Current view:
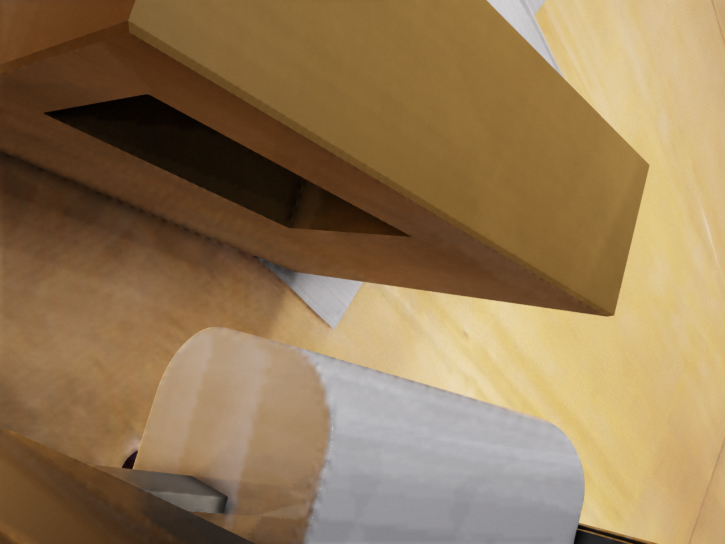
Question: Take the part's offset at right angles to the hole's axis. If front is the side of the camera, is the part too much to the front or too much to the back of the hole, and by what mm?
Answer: Too much to the front, 14.9 mm.
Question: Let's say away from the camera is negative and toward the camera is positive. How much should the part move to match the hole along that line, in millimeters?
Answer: -14.9 mm
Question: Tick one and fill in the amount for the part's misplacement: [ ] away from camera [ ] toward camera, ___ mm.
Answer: Toward camera, 14.9 mm
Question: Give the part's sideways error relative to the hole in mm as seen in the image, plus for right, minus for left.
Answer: +25.9 mm
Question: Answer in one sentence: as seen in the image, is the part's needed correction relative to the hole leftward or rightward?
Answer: Its needed correction is leftward.
